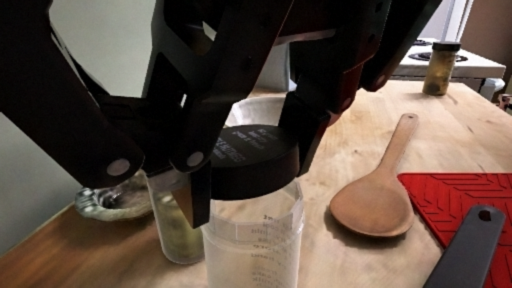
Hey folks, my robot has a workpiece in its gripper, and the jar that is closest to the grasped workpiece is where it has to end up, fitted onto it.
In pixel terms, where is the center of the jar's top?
(251, 189)

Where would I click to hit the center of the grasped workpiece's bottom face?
(242, 169)

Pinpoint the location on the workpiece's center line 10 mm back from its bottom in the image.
(239, 149)

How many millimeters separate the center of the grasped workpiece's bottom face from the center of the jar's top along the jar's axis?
5.7 mm

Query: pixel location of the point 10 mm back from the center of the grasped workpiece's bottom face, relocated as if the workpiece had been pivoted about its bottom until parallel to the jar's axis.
(241, 150)

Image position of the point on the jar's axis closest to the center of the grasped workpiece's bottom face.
(251, 178)

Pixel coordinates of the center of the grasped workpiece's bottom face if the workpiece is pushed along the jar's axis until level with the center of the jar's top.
(242, 180)

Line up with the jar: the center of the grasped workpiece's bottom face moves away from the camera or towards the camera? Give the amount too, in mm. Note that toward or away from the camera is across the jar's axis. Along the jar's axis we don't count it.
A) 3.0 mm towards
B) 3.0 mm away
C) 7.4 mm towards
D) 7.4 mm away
C

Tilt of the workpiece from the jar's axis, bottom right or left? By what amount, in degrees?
Right, 4°

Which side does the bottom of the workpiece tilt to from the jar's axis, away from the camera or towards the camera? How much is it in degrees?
Towards, 5°

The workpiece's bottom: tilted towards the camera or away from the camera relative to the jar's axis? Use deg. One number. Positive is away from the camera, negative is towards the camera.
-5
